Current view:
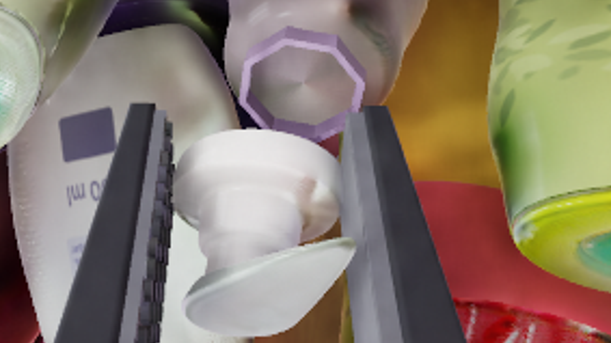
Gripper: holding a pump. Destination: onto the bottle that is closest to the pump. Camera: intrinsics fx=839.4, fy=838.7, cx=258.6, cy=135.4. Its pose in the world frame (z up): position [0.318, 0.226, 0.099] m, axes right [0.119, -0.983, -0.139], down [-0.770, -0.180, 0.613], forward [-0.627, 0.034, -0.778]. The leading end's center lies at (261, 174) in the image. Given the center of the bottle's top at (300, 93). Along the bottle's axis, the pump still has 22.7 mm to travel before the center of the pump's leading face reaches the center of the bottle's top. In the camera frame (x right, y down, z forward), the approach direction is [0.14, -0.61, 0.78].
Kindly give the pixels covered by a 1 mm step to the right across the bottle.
4.9
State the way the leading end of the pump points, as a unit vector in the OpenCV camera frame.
[0.07, -0.81, 0.57]
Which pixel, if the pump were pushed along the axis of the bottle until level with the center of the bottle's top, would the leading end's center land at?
(276, 102)
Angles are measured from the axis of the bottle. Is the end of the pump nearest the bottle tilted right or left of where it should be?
left
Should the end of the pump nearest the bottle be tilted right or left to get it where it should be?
right
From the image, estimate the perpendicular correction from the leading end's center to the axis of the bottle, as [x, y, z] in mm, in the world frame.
[3.4, -4.5, 0.0]
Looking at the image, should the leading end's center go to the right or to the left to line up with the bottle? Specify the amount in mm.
right, 4.5 mm
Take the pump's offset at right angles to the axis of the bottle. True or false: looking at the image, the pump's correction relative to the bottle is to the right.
True
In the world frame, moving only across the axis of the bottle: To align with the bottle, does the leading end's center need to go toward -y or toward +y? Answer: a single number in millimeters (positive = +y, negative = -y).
-4.5
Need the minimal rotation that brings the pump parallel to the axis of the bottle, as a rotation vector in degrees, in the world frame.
[-5, 16, 0]
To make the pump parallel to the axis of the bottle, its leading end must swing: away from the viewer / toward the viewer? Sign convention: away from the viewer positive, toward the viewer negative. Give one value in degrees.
16
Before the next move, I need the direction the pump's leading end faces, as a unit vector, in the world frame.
[0.28, 0.09, -0.96]
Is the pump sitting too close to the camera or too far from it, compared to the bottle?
Too far
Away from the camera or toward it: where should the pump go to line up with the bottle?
Toward it
